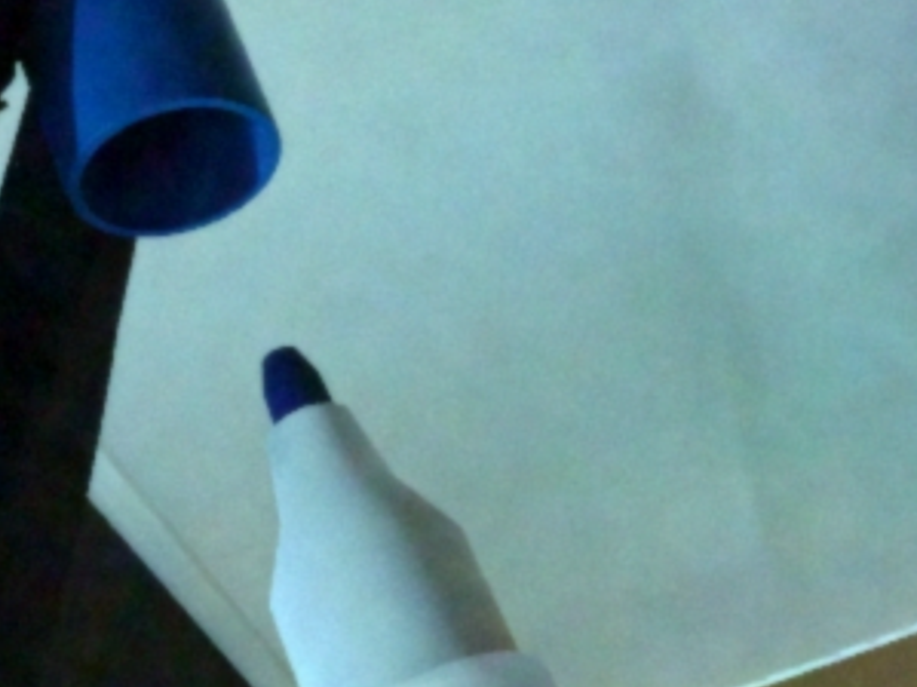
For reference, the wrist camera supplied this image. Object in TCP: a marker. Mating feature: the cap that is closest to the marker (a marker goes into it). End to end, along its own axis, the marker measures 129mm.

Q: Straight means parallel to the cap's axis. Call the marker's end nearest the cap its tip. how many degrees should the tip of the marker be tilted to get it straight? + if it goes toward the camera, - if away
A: +4°

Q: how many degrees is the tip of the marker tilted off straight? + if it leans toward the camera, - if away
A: -4°

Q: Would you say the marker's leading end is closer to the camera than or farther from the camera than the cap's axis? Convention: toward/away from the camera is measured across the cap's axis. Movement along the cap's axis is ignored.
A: Closer

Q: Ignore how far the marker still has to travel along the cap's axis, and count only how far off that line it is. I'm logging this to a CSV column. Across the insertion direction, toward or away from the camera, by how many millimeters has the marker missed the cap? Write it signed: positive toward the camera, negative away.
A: 2

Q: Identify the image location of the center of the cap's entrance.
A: [177, 171]

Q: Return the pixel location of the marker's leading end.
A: [277, 350]

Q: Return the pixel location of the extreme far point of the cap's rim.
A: [197, 222]

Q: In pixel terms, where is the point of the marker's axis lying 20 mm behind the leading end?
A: [383, 608]

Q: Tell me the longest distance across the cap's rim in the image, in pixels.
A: 194 px

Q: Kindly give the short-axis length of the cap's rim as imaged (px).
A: 114 px

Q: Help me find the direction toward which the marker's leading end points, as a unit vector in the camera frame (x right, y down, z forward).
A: [-0.40, -0.84, 0.38]

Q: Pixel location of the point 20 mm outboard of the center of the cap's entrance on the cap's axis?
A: [269, 412]

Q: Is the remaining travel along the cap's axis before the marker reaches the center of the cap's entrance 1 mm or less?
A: No

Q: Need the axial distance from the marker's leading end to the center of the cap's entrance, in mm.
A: 17 mm

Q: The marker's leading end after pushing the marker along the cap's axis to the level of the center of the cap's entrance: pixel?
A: [198, 147]
